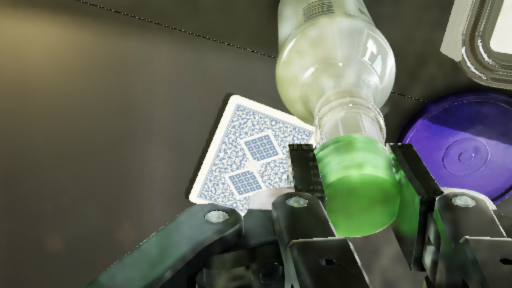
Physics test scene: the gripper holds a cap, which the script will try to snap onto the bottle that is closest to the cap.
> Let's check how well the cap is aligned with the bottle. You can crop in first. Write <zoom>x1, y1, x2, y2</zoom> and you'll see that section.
<zoom>280, 90, 430, 240</zoom>
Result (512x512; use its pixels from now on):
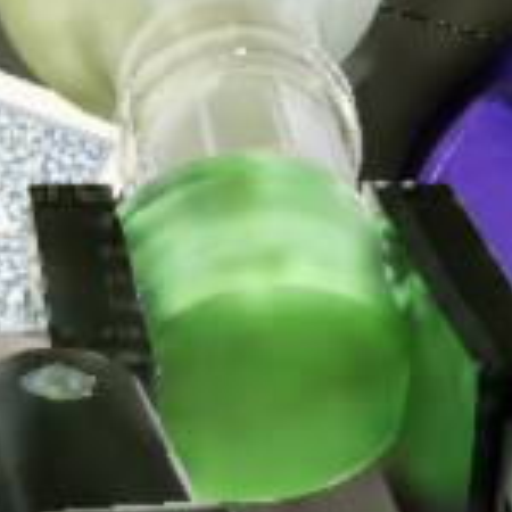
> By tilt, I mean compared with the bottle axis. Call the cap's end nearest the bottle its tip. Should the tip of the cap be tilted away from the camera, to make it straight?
Yes
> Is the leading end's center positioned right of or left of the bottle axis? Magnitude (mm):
Left, 3 mm
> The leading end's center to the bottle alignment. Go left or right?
Right
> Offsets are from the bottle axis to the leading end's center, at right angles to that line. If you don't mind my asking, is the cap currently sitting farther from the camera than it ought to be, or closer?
closer
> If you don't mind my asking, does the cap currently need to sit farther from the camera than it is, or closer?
farther
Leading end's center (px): (234, 262)
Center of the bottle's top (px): (258, 235)
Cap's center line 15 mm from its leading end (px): (259, 380)
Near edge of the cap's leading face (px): (207, 153)
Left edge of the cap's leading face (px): (95, 292)
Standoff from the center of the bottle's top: 9 mm
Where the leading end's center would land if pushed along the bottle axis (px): (222, 207)
